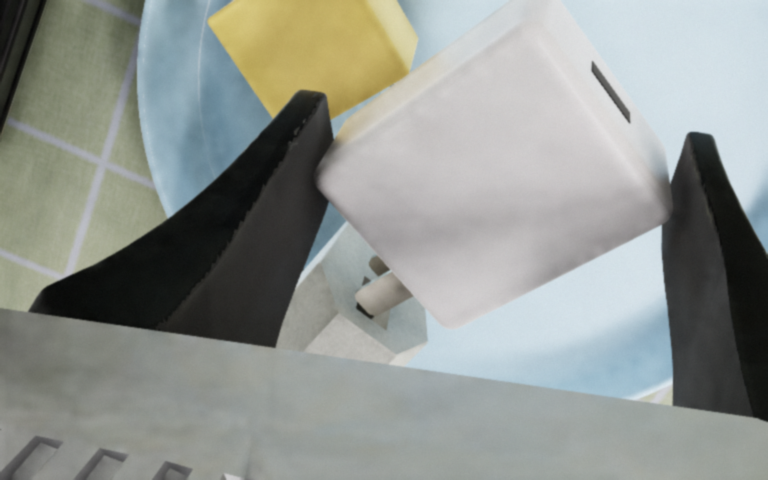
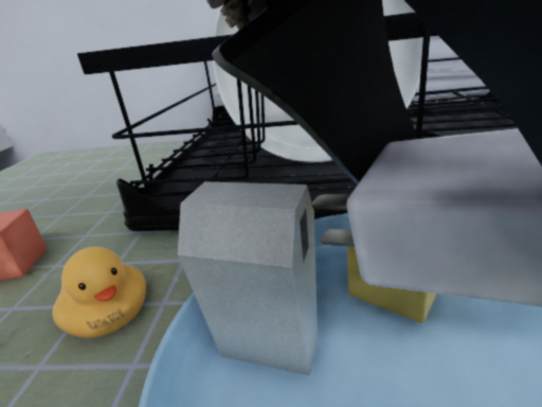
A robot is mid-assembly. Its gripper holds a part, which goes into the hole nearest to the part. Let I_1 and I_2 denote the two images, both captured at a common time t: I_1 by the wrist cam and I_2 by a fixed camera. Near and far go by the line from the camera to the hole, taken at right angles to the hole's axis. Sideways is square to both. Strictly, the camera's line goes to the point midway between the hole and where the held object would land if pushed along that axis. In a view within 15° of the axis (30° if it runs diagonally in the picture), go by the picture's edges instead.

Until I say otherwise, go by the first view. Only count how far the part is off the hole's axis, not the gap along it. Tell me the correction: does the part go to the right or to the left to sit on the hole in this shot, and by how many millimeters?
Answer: To the right, 3.1 millimeters
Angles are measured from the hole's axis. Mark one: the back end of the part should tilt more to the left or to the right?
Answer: left
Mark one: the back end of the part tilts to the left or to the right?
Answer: right
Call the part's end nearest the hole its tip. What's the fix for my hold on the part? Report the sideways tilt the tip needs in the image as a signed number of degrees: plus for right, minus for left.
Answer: 14°
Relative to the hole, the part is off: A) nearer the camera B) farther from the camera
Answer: A
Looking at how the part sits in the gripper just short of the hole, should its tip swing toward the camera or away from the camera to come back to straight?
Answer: Its tip should swing 6° toward the camera.
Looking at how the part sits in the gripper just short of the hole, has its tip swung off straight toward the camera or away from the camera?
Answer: Its tip has swung 6° away from the camera.
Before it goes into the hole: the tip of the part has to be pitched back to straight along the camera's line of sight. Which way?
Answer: Toward the lens
